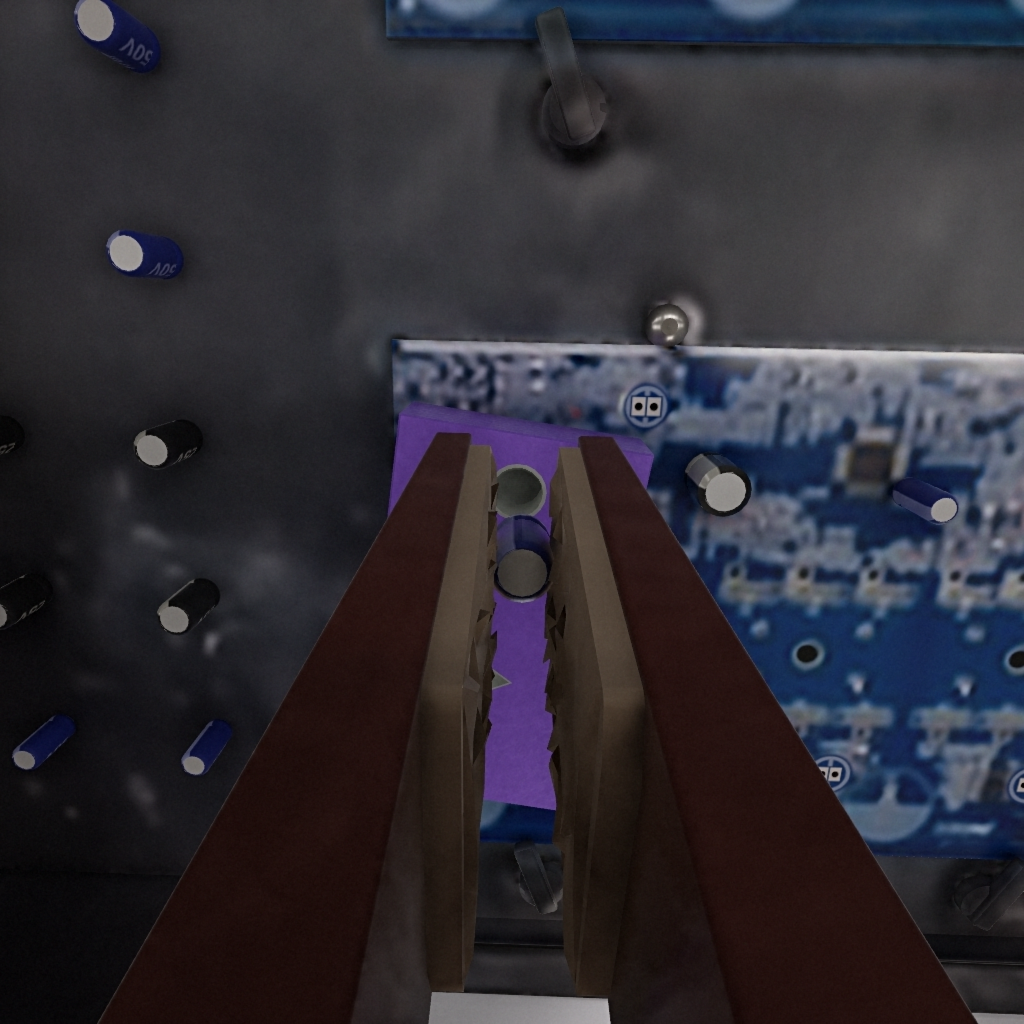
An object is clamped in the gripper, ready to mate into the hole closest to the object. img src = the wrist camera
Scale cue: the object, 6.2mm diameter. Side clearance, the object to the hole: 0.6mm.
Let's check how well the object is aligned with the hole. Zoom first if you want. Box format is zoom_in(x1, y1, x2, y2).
zoom_in(430, 430, 630, 630)
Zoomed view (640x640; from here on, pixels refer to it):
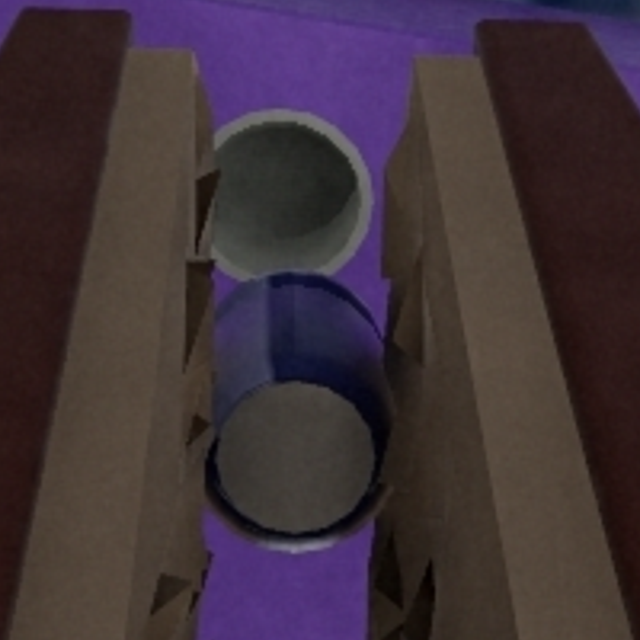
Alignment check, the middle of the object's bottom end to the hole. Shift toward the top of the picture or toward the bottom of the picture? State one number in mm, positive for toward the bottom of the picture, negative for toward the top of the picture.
1.7
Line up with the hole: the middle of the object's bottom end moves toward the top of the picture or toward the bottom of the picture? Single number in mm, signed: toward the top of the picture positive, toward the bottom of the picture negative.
-1.7
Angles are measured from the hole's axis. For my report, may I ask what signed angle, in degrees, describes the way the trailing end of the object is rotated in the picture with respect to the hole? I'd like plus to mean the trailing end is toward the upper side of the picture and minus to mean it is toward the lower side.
+2.9°
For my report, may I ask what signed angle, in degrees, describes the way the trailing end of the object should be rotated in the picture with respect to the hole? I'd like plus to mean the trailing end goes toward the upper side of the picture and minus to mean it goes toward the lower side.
-2.9°
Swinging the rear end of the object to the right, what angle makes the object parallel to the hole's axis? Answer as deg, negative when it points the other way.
-1.2
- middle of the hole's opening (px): (279, 200)
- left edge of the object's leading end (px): (199, 354)
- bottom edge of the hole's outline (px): (279, 279)
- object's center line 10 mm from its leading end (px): (295, 448)
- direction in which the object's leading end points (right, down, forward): [0.00, -0.24, 0.97]
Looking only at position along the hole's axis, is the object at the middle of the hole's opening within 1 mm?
no
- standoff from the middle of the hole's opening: 26.4 mm
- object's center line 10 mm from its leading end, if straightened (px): (288, 464)
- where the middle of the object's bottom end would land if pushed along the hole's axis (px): (298, 165)
